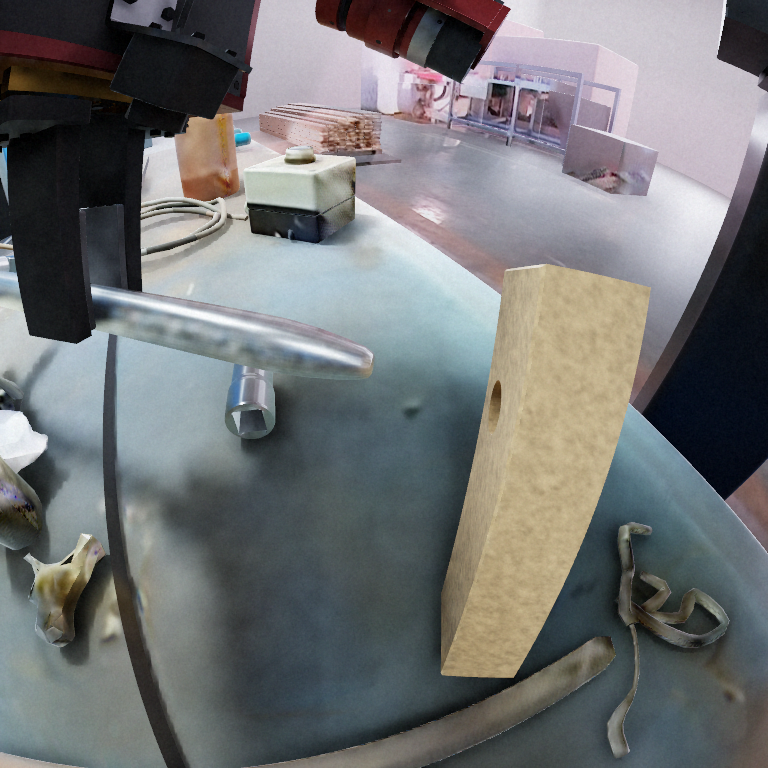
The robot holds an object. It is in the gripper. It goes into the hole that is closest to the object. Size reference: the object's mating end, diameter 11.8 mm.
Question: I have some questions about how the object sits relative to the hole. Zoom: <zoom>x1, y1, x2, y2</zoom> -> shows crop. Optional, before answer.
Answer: <zoom>150, 180, 510, 540</zoom>
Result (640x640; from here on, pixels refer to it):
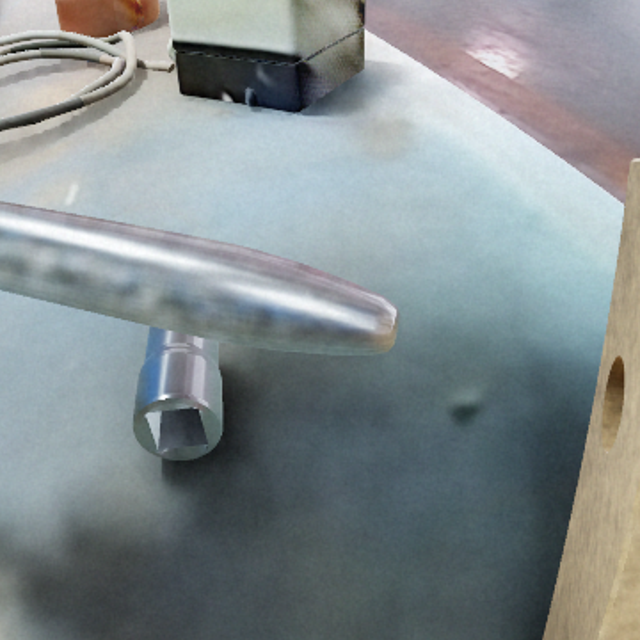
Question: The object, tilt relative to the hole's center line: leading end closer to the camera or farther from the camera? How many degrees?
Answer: 2.3° farther
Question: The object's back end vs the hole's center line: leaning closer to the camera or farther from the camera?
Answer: Closer
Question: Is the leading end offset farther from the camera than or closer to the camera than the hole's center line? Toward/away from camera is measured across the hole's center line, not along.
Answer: Farther
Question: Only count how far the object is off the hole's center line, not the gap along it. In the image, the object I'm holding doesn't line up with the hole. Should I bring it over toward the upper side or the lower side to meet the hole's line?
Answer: lower
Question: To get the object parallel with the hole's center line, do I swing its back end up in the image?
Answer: No
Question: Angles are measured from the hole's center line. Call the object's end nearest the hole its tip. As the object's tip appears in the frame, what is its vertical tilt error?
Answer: Tip tilted down
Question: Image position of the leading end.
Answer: (397, 330)
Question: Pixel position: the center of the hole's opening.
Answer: (612, 404)
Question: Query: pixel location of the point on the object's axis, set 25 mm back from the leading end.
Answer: (230, 293)
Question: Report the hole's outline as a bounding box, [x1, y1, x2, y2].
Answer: [601, 356, 624, 452]
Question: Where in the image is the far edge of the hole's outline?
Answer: (603, 401)
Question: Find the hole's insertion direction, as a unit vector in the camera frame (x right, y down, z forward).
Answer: [0.99, 0.13, -0.08]
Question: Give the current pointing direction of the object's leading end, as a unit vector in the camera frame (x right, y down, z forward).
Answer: [0.97, 0.22, -0.04]
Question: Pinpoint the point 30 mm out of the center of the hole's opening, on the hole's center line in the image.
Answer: (386, 375)
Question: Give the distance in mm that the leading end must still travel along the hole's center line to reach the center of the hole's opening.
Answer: 30.2 mm
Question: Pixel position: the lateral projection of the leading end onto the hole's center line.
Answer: (385, 374)
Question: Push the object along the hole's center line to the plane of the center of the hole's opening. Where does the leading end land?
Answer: (609, 357)
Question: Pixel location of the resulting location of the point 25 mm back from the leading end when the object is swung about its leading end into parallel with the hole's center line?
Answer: (229, 310)
